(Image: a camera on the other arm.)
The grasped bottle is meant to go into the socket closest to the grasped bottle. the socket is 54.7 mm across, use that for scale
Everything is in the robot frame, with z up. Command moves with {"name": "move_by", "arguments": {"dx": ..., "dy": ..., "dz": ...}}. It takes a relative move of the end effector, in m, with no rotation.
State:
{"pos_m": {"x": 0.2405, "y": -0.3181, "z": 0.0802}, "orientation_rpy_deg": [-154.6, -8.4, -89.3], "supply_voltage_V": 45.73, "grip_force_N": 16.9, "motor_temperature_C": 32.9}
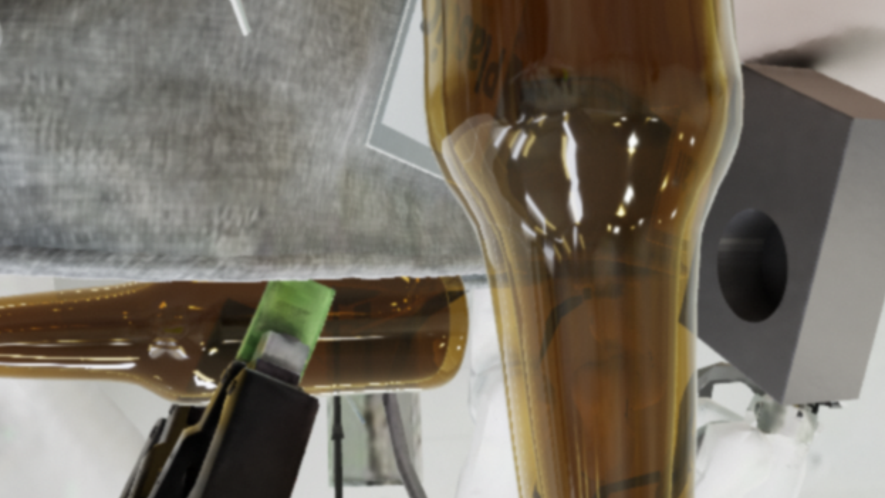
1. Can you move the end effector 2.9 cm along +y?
{"name": "move_by", "arguments": {"dx": 0.0000, "dy": 0.0290, "dz": 0.0000}}
